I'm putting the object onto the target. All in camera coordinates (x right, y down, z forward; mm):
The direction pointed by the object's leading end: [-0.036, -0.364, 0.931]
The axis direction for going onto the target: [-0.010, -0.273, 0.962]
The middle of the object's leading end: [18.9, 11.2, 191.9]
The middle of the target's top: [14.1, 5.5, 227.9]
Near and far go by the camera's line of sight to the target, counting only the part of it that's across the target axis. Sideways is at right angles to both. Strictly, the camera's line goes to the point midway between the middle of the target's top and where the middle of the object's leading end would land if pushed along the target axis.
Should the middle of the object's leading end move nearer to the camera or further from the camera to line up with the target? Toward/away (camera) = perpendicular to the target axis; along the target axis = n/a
further
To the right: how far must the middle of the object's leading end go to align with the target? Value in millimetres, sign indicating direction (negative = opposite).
-5.4
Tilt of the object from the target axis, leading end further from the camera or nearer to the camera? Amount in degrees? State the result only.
nearer, 6°
